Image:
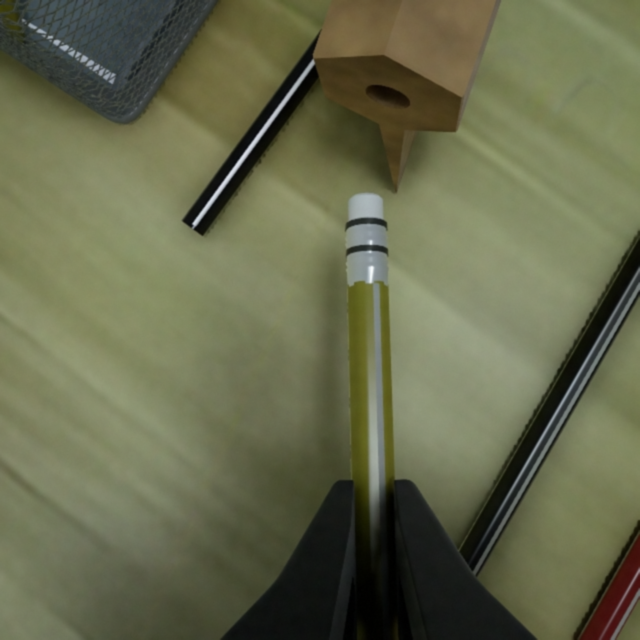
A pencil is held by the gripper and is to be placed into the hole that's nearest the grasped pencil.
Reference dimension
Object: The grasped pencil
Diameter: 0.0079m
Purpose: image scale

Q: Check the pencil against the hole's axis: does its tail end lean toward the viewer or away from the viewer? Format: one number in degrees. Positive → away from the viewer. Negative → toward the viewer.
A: -9
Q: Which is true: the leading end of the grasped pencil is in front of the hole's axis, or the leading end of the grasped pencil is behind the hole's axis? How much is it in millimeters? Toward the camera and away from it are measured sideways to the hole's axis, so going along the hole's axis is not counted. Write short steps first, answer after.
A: Leading end at (365, 198), hole at (387, 97)
Gap along the axis ≈ 17.8 mm
Pushed straight in, it lands at (395, 110)
Its miss has a component of 10.1 px away from the viewer
Scale that way ≈ 2.13 px/mm
Offset = 10.1 / 2.13 = 4.7 mm
Answer: behind, 4.7 mm
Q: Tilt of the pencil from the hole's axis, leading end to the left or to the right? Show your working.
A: Leading end at (365, 198)
50 mm back along its center line: (372, 468)
If it were straight, that would be at (279, 449)
The difference has a component of 90.8 px to the right
At about 5.52 px/mm, that's 90.8 / 5.52 = 16.4 mm
Its tail end leans asin(16.4 / 50) = 19° that way, so its leading end points to the left
Answer: left
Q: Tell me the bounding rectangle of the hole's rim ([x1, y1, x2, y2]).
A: [365, 84, 410, 108]
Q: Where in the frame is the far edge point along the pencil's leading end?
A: (364, 204)
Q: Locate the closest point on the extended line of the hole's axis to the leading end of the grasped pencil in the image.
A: (356, 188)
